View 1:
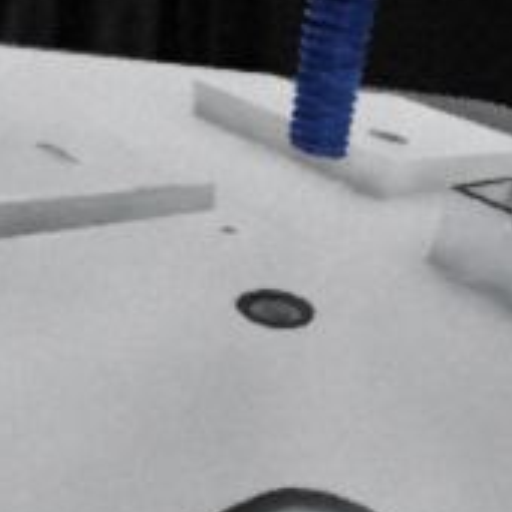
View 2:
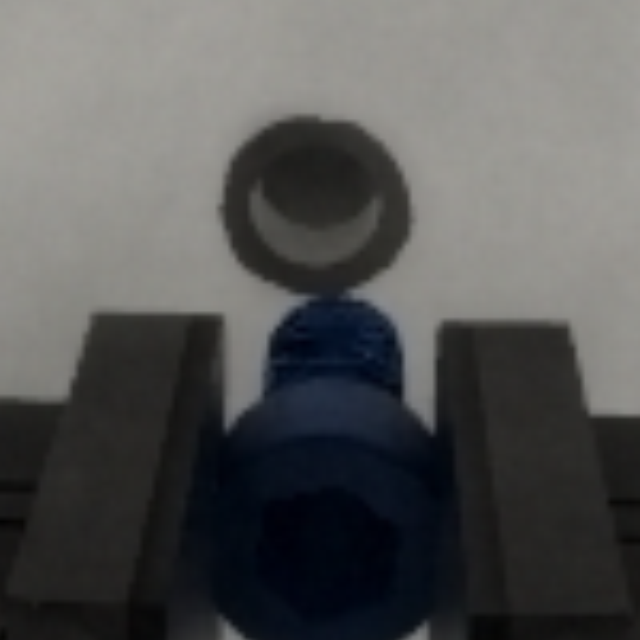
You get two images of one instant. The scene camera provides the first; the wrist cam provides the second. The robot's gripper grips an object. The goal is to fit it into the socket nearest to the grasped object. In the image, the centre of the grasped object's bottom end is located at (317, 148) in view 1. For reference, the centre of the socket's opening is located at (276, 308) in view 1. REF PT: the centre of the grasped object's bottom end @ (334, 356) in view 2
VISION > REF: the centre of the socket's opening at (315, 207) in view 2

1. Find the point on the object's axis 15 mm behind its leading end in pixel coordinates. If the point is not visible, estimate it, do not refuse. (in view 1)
(340, 5)

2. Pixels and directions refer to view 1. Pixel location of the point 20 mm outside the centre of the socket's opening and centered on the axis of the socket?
(292, 181)

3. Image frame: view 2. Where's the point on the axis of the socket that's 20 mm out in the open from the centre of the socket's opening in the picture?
(307, 298)

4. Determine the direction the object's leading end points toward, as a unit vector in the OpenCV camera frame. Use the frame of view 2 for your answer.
[0.00, -0.19, 0.98]

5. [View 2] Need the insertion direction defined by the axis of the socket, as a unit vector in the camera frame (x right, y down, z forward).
[0.00, -0.17, 0.99]

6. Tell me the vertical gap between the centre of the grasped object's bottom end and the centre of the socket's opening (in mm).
24.8 mm

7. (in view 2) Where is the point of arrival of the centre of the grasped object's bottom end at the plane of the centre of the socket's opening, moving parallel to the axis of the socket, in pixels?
(341, 237)

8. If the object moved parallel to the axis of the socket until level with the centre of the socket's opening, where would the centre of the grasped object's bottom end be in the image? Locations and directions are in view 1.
(292, 310)

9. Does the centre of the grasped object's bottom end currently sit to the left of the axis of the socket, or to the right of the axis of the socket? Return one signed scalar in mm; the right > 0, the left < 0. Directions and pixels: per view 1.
2.7

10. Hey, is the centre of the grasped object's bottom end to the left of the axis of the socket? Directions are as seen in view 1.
No

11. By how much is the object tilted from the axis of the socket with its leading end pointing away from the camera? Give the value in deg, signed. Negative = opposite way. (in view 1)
1
